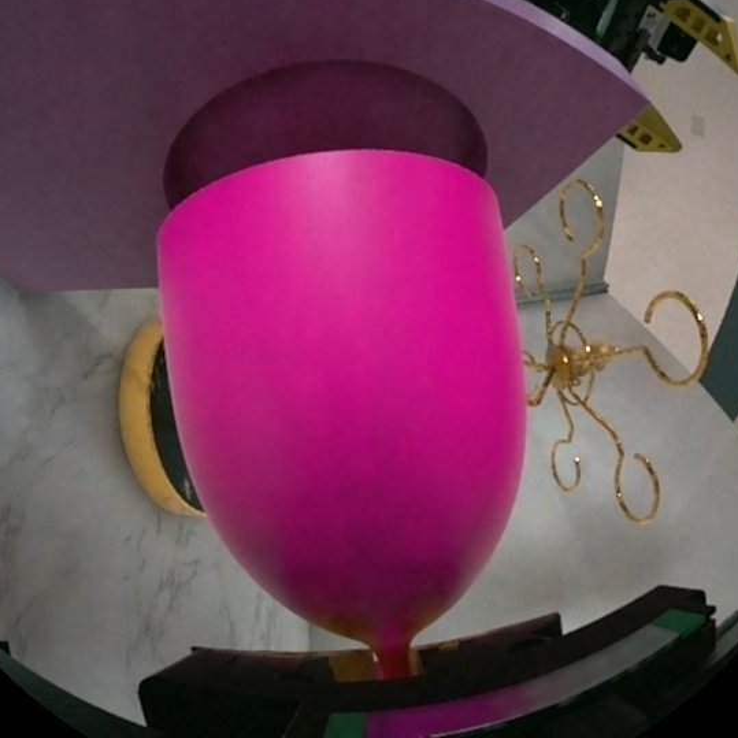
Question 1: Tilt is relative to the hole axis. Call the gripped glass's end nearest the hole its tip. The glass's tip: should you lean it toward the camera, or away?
away
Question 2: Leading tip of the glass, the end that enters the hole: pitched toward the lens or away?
Toward the lens
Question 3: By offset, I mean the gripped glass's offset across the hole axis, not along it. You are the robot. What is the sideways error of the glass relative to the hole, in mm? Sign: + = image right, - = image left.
-1.0 mm
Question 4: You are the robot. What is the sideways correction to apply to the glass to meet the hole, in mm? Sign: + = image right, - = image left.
+1.0 mm
